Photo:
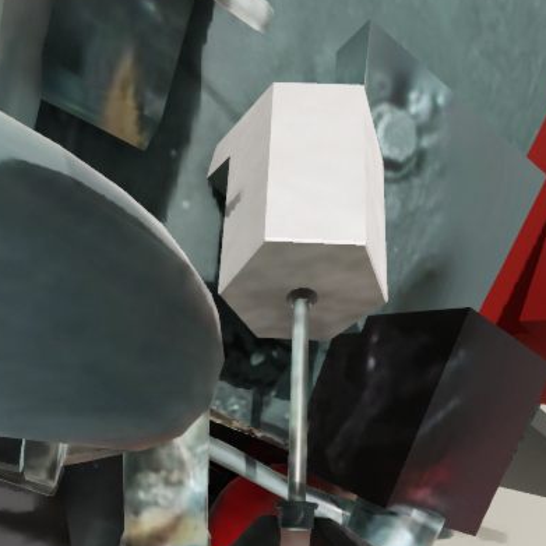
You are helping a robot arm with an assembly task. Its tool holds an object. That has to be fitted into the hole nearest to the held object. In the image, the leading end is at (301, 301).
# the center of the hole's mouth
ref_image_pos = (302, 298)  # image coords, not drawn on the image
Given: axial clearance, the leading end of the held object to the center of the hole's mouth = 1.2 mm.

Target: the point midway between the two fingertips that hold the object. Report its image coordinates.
(288, 536)
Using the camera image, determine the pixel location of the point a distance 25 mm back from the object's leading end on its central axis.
(299, 389)
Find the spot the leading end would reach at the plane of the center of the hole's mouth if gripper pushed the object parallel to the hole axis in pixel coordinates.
(301, 298)
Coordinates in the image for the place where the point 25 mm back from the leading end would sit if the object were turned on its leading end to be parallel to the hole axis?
(298, 386)
